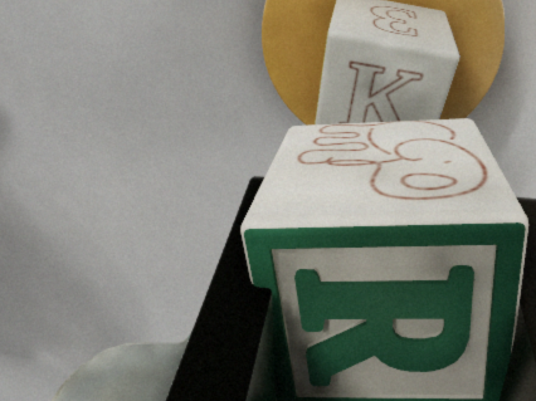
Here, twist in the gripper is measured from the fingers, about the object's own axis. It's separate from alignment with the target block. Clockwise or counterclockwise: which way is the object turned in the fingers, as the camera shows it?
counterclockwise

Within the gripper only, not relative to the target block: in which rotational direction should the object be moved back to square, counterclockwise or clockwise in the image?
Clockwise

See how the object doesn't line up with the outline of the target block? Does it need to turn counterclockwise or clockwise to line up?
clockwise

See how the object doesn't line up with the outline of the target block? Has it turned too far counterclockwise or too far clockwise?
counterclockwise

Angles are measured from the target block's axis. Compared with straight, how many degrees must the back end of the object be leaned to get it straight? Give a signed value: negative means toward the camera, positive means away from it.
+11.6°

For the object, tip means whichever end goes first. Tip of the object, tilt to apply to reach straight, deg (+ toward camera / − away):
11.6°

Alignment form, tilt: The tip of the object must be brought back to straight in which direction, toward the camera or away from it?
The tip must be brought back 11.6° toward the camera.
